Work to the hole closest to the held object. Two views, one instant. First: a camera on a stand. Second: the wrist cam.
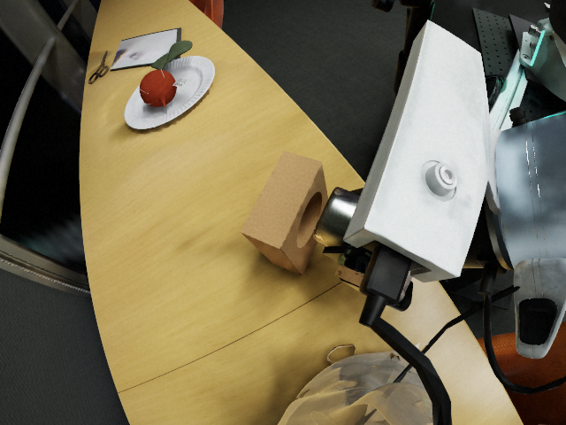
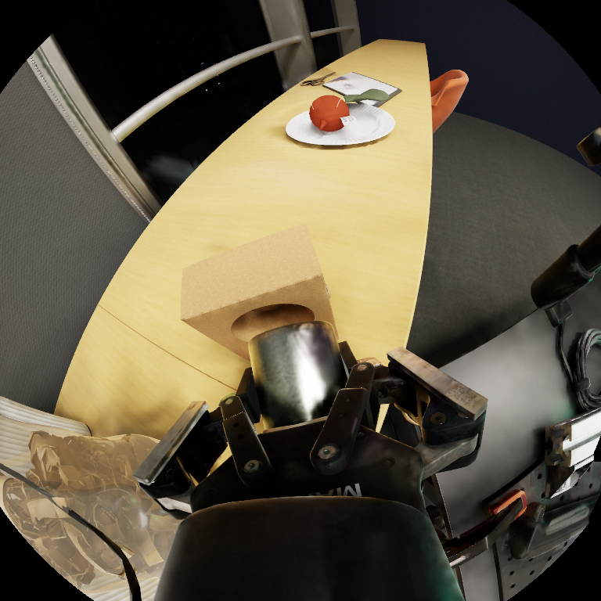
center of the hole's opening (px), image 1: (310, 220)
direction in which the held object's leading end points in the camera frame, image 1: [-0.89, -0.41, 0.19]
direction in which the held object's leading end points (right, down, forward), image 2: [-0.23, -0.92, 0.31]
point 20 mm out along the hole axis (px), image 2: (278, 352)
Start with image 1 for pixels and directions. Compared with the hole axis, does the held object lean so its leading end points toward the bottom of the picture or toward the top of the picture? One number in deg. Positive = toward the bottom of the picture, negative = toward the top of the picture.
-5
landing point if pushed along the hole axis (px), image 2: (286, 318)
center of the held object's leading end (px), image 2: (289, 333)
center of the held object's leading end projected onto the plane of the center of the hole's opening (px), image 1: (314, 208)
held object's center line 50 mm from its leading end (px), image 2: (308, 407)
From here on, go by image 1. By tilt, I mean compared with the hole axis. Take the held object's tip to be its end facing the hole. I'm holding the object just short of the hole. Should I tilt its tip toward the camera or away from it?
Away from the camera.
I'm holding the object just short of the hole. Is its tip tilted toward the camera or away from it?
Toward the camera.
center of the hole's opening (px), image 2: (273, 325)
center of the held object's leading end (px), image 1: (324, 212)
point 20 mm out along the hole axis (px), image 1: (328, 226)
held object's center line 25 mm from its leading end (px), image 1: (347, 222)
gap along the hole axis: 10.9 mm
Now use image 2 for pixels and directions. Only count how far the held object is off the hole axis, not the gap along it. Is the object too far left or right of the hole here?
right
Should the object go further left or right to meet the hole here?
left
